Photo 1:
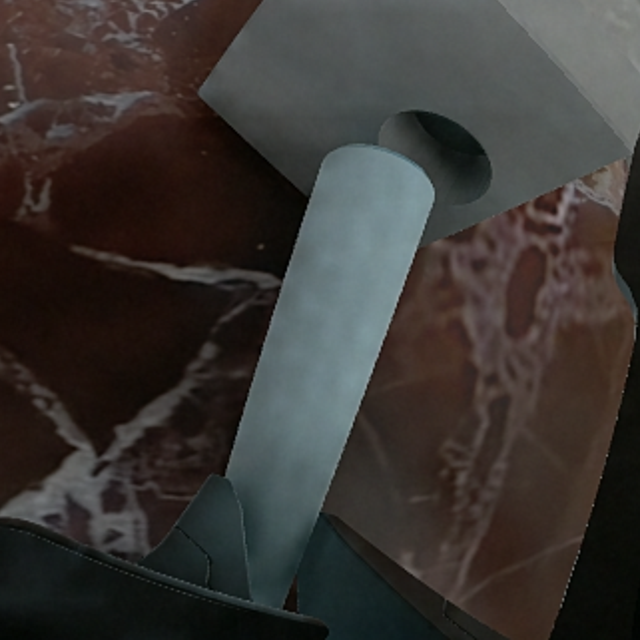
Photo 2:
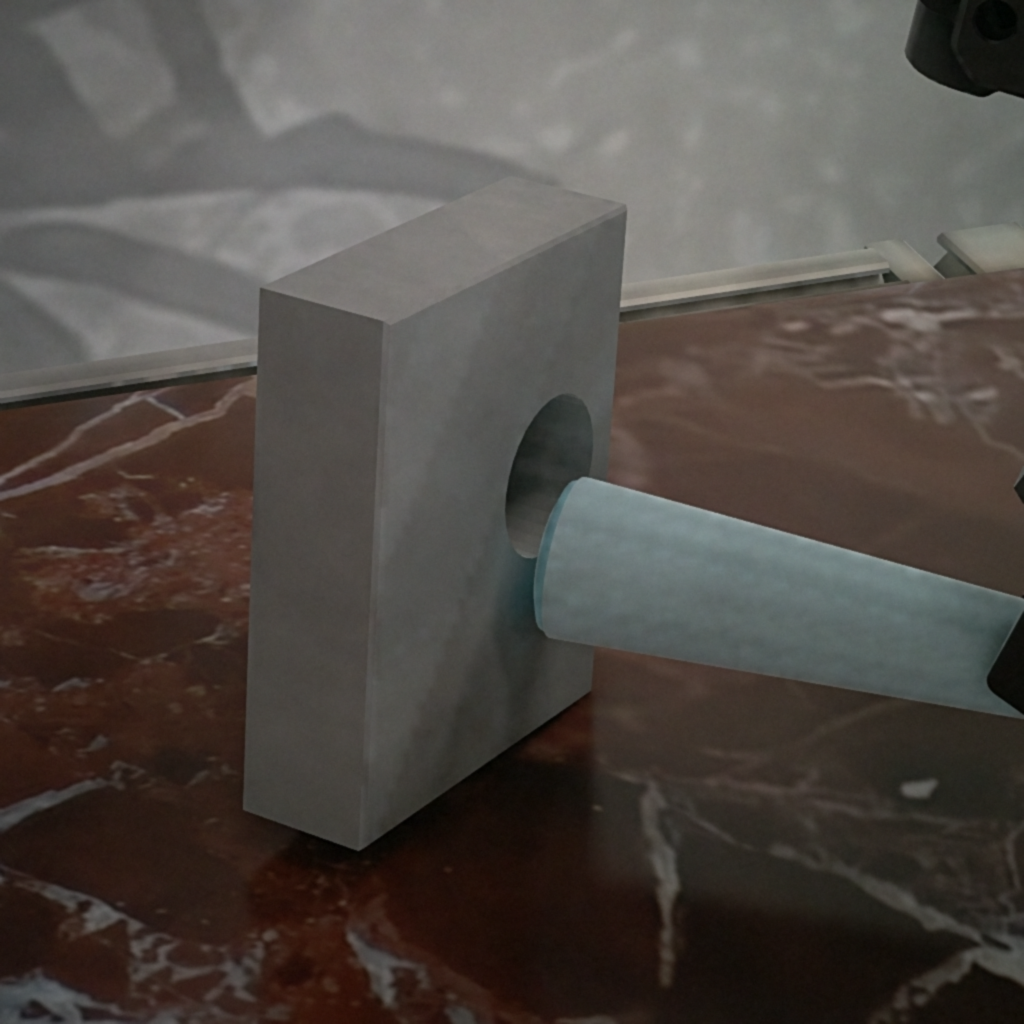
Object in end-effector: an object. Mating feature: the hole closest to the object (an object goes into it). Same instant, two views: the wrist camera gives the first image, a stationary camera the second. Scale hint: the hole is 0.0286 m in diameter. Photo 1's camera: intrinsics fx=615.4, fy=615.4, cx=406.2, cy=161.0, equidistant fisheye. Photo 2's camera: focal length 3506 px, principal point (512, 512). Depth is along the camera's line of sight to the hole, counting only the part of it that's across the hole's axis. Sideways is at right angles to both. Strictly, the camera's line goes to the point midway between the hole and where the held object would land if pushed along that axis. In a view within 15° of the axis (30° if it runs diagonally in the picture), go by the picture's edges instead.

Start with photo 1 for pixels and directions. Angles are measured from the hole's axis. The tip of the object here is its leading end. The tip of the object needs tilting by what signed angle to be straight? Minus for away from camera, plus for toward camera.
-7°

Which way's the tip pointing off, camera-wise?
Toward the camera.

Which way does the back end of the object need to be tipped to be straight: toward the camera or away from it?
The back end needs to be tipped toward the camera.

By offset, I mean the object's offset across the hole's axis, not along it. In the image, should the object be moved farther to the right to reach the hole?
Yes

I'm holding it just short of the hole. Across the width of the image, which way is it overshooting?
To the left.

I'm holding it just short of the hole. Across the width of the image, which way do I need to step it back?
To the right.

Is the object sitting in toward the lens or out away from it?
out

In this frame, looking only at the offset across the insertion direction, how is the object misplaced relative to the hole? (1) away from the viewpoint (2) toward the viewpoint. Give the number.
1

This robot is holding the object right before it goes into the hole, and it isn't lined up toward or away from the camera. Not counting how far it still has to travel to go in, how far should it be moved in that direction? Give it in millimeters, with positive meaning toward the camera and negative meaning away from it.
+8.9 mm

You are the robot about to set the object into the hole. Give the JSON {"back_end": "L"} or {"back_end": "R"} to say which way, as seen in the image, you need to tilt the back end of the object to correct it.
{"back_end": "L"}

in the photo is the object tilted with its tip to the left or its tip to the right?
left
